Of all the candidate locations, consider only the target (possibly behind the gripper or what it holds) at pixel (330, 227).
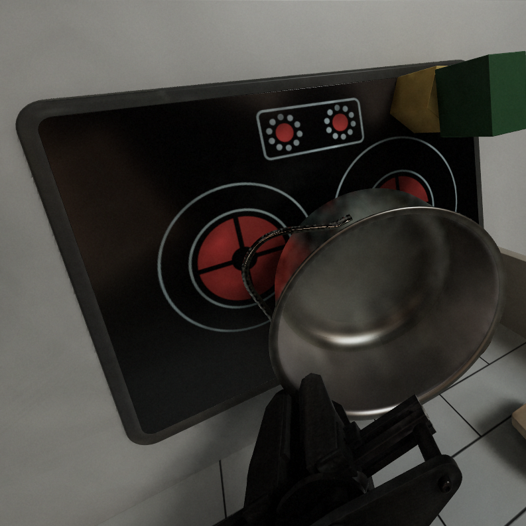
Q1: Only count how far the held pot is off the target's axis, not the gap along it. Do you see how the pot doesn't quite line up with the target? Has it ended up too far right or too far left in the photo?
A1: It's ended up too far right.
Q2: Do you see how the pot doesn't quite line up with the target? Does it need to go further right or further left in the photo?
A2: It needs to go further left.
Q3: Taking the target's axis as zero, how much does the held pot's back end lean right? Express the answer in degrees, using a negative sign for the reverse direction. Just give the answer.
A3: -9.4
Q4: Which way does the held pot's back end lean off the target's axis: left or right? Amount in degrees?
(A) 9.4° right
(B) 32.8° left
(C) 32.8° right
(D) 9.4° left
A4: D
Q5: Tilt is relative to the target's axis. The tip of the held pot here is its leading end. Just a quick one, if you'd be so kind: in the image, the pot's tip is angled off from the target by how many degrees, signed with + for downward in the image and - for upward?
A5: -10.4°
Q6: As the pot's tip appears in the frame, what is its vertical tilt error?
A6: Tip tilted up
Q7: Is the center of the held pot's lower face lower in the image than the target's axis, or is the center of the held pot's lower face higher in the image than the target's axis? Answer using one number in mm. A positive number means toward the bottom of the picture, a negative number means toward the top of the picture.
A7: +21
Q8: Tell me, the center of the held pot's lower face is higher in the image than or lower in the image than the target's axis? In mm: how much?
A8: 21 mm lower
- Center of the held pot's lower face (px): [362, 266]
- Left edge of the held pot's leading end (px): [285, 272]
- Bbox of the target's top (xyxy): [31, 68, 482, 439]
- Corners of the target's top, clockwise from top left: [31, 118], [469, 68], [482, 282], [144, 439]
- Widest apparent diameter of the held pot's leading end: 155 px
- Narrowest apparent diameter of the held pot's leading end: 126 px
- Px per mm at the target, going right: 1.4
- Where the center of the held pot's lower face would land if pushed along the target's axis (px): [346, 255]
